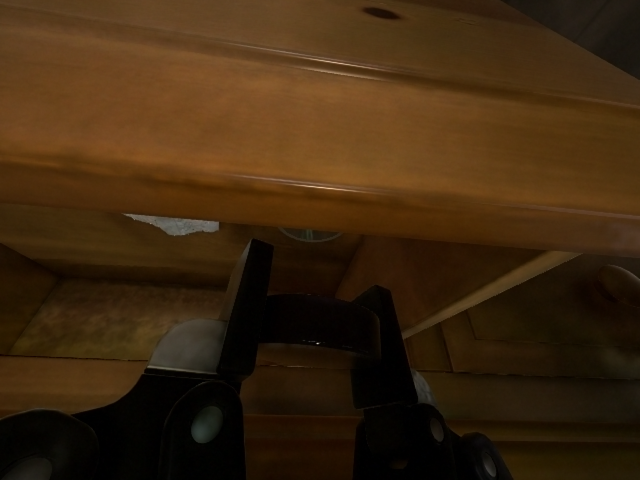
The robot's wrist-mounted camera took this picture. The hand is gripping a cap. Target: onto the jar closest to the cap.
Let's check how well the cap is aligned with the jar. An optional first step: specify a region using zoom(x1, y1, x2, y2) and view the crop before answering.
zoom(150, 90, 530, 470)
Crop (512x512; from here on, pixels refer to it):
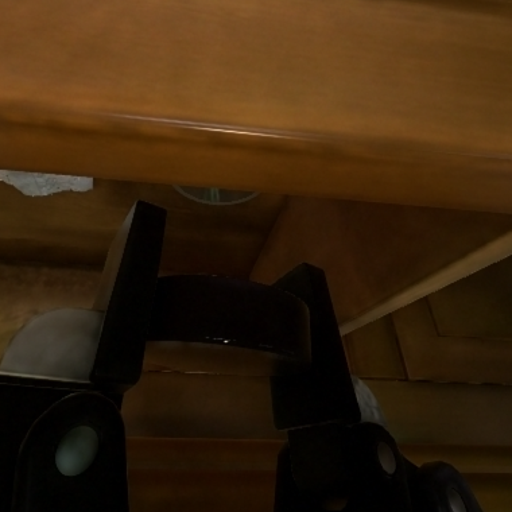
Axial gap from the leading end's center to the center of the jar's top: 0.051 m
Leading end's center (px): x=218, y=308
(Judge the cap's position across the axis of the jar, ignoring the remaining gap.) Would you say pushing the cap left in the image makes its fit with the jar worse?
No
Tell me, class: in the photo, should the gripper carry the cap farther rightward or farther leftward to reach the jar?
It should carry it farther leftward.
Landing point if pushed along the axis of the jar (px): x=224, y=157
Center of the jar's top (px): x=218, y=176
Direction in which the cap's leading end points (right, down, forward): [0.08, -0.82, 0.57]
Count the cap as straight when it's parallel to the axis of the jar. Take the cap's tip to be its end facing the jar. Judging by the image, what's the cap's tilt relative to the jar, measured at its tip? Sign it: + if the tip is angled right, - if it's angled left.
4°
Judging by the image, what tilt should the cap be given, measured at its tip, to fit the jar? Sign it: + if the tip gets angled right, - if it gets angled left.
-4°
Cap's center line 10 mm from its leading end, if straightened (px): x=216, y=352
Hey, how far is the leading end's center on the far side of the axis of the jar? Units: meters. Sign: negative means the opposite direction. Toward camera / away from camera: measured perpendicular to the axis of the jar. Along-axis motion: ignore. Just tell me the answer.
-0.011
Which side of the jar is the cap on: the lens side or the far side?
the lens side
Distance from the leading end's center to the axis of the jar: 0.011 m
